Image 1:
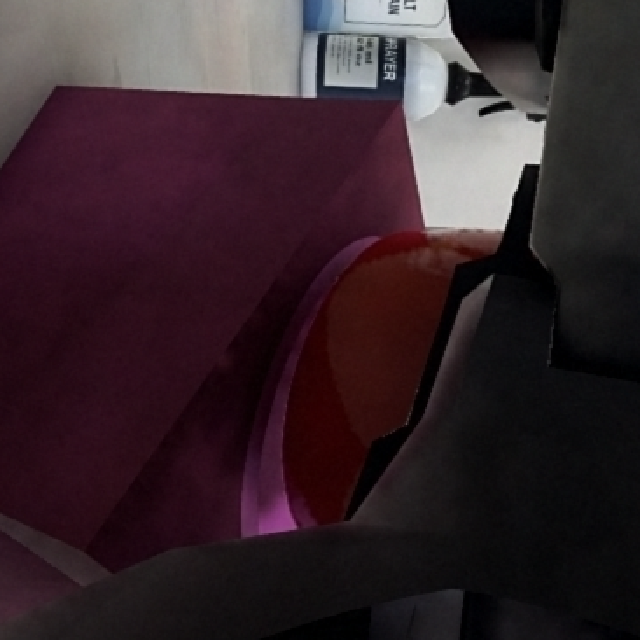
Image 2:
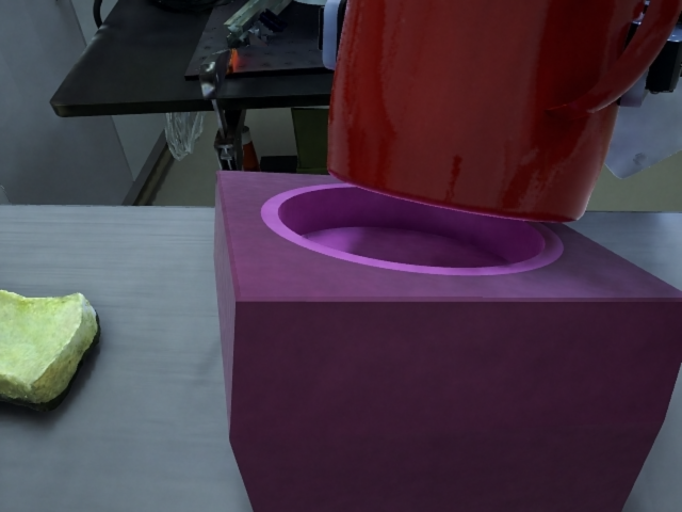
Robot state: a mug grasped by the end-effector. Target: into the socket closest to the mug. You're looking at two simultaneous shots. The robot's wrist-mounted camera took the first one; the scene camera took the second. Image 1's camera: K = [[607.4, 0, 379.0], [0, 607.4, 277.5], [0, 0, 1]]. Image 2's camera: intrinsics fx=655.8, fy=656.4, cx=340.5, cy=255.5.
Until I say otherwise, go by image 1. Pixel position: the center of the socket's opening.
(354, 416)
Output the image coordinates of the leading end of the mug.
(383, 389)
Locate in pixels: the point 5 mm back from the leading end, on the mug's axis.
(400, 394)
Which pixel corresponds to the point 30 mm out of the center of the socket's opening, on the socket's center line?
(465, 445)
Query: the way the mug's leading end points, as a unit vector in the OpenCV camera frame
[-0.84, -0.14, 0.52]
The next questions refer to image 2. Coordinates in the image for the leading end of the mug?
(448, 195)
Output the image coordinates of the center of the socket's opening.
(408, 219)
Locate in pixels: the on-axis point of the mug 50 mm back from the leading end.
(482, 26)
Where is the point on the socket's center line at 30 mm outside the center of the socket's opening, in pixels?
(421, 123)
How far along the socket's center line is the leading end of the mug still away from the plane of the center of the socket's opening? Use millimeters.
9.1 mm
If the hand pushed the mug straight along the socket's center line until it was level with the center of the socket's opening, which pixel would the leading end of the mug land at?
(444, 224)
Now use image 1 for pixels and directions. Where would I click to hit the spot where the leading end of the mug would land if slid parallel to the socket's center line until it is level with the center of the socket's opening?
(350, 381)
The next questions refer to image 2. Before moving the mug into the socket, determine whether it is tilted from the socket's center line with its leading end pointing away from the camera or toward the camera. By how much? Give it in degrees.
Toward, 7 degrees
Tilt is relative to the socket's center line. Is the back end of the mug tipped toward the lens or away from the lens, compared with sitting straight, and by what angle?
Away from the lens, 7°
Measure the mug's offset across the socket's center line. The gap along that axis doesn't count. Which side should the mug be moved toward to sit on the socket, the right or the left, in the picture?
left
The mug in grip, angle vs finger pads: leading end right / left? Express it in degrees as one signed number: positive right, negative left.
-1
